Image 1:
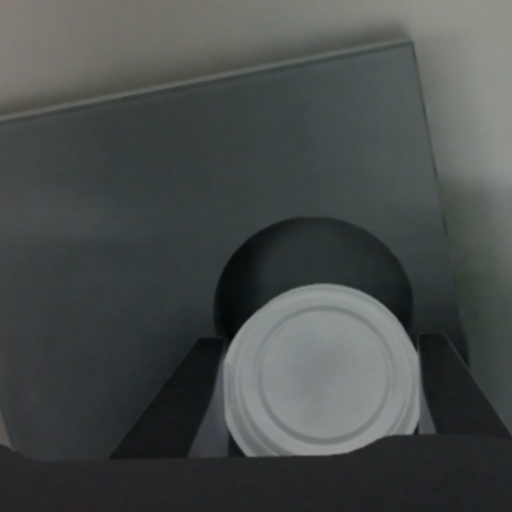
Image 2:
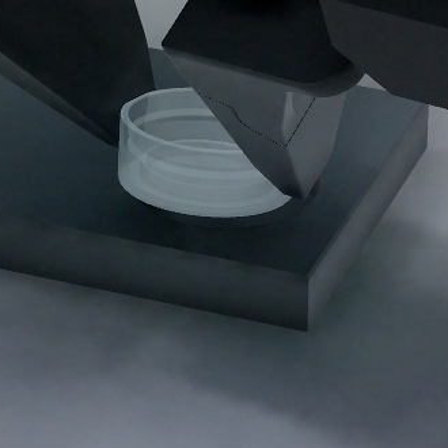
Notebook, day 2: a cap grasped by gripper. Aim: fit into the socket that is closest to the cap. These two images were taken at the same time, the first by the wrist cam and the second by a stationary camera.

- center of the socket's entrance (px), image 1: [314, 314]
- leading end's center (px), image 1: [324, 374]
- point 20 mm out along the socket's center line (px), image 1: [309, 357]
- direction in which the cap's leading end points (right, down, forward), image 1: [0.00, -0.07, 1.00]
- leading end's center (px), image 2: [205, 185]
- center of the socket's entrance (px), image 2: [224, 178]
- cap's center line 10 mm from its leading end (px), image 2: [211, 129]
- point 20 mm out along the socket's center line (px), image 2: [226, 74]
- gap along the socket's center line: 4 mm
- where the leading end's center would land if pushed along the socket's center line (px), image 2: [205, 204]
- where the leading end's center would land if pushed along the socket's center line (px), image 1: [325, 366]
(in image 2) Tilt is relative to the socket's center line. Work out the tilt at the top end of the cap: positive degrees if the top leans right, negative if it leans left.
+4°
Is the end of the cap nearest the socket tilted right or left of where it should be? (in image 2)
left
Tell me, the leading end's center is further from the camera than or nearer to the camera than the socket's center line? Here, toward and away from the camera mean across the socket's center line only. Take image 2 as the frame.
nearer
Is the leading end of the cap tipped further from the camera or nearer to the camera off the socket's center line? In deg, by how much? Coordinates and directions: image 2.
nearer, 9°
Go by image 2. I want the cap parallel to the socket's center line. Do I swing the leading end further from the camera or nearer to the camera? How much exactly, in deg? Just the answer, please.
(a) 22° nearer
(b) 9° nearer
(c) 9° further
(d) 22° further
c
